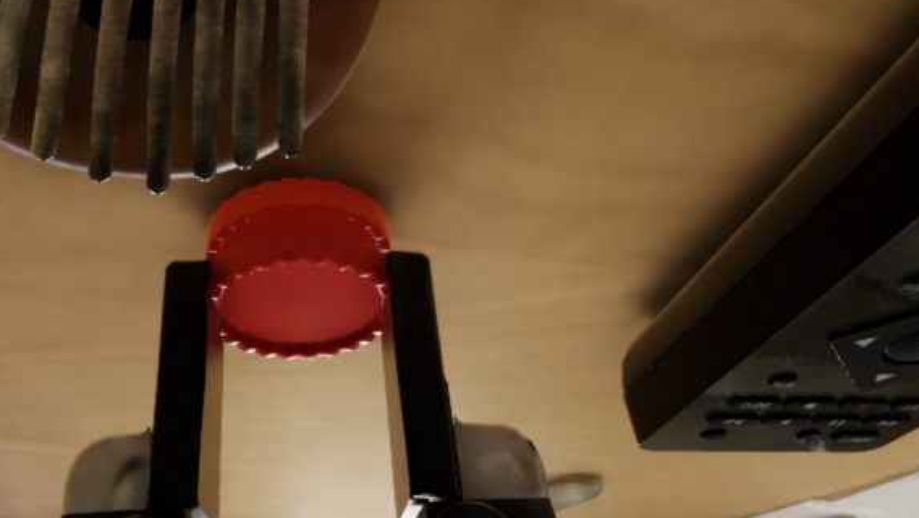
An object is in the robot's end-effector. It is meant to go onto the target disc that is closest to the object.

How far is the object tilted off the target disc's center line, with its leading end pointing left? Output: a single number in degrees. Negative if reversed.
-1
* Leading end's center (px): (299, 283)
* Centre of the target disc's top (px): (298, 261)
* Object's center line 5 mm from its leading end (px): (300, 309)
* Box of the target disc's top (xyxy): [205, 205, 391, 308]
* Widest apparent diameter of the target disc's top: 186 px
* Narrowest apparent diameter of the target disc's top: 103 px
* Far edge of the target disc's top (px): (300, 308)
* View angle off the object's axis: 57 degrees
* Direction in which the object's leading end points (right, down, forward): [-0.02, -0.79, 0.62]
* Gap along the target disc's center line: 4.2 mm
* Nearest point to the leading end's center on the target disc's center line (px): (299, 282)
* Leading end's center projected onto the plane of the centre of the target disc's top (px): (299, 262)
